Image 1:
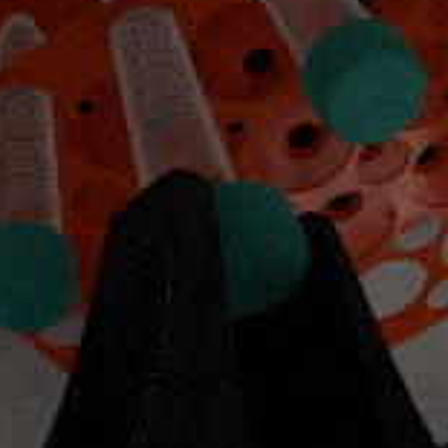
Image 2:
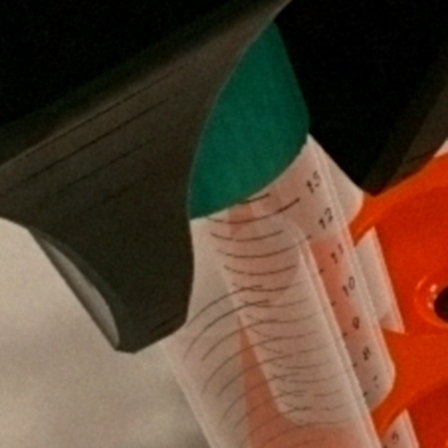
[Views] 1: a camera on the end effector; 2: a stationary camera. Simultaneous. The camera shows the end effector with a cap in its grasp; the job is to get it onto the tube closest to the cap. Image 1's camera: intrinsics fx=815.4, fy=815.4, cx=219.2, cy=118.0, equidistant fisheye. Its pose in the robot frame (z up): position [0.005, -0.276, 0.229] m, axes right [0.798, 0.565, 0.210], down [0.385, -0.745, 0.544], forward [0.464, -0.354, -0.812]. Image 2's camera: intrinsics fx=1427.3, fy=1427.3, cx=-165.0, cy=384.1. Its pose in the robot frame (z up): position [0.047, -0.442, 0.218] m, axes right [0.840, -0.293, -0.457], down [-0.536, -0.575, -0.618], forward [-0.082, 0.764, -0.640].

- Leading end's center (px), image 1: [231, 231]
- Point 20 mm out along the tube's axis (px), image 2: [157, 120]
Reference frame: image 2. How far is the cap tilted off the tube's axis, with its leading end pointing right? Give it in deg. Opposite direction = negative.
-2
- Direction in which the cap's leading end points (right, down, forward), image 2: [0.42, 0.69, 0.59]
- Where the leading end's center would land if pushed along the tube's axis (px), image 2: [229, 235]
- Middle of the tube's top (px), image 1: [191, 197]
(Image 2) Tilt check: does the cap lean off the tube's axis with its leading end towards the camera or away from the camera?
Towards
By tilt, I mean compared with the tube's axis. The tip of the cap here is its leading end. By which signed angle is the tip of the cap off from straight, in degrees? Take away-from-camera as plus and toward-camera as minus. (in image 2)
-5°
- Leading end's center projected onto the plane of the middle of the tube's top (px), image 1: [216, 188]
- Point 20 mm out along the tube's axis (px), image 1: [214, 275]
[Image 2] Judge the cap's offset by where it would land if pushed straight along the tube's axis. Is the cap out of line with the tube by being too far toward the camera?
No
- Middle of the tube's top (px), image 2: [221, 270]
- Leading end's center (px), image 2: [194, 151]
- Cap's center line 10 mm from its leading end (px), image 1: [250, 270]
